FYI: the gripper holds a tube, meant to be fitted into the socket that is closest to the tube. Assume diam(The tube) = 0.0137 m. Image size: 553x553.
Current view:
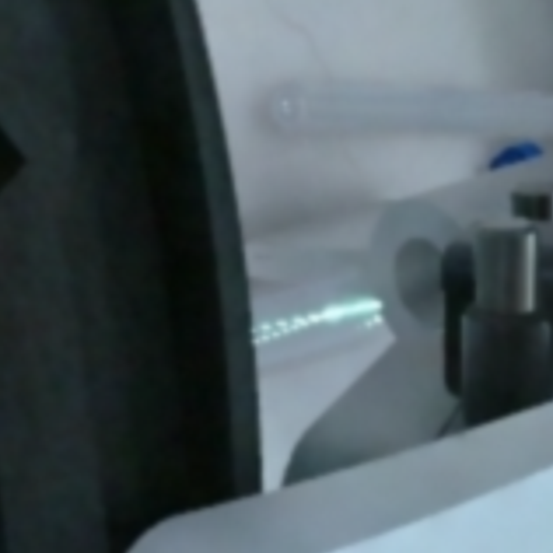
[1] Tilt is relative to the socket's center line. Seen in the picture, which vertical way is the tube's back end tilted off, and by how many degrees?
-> Up, 3.5°
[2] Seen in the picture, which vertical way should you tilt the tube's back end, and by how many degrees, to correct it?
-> Down, 3.5°
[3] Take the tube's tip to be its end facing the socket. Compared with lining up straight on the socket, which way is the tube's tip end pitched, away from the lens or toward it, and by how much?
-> Toward the lens, 5.1°
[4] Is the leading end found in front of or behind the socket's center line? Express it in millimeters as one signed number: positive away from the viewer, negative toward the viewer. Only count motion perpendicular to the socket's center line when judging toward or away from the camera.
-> -1
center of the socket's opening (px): (423, 281)
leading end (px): (357, 306)
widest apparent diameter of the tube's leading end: 82 px
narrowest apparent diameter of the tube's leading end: 45 px
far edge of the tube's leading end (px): (336, 314)
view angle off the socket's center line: 43.4 degrees
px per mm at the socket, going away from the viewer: 3.7
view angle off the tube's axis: 53.3 degrees
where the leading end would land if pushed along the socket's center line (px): (427, 279)
